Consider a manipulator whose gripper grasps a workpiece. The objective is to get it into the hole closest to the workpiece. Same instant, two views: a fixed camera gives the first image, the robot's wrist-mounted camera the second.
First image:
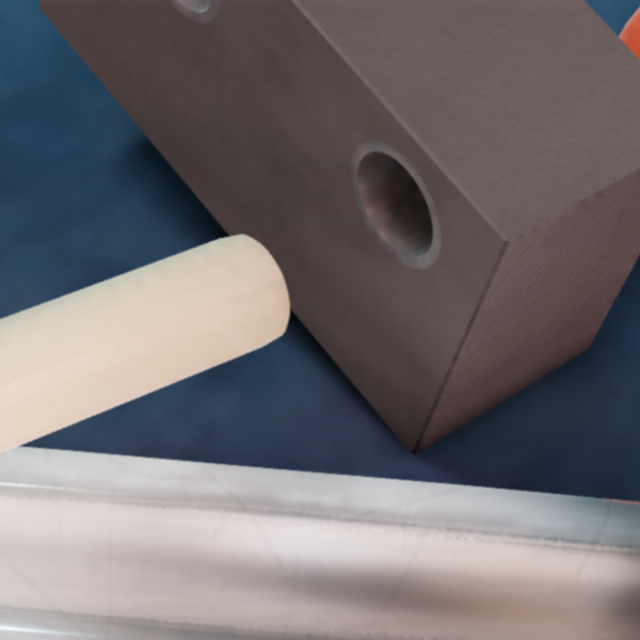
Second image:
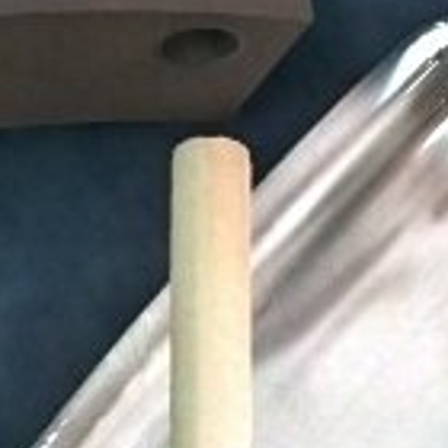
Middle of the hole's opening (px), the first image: (394, 205)
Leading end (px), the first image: (269, 281)
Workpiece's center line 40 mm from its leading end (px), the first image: (15, 380)
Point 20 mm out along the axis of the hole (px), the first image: (289, 260)
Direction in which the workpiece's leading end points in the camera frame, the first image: [0.78, -0.36, 0.52]
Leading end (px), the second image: (210, 144)
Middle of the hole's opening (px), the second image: (199, 46)
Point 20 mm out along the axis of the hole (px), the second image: (208, 125)
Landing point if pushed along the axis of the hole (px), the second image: (201, 49)
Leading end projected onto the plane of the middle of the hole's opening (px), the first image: (395, 215)
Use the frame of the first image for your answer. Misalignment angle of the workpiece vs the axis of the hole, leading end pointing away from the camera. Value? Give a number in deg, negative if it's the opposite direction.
-1
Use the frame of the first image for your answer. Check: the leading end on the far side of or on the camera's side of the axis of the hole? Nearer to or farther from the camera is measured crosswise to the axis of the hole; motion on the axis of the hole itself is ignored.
Far side
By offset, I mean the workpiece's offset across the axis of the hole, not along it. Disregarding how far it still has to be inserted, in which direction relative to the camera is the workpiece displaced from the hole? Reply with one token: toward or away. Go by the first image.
away
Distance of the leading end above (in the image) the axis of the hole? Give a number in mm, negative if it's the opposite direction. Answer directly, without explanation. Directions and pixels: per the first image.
-1.4
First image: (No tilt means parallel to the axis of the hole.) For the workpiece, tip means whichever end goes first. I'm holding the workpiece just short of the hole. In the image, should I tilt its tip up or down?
Up
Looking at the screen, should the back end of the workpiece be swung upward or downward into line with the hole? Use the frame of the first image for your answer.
downward
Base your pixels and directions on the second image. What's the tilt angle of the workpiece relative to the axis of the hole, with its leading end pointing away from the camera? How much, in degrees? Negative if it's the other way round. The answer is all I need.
3
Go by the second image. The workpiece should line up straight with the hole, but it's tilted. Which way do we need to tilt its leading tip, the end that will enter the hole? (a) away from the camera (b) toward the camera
b
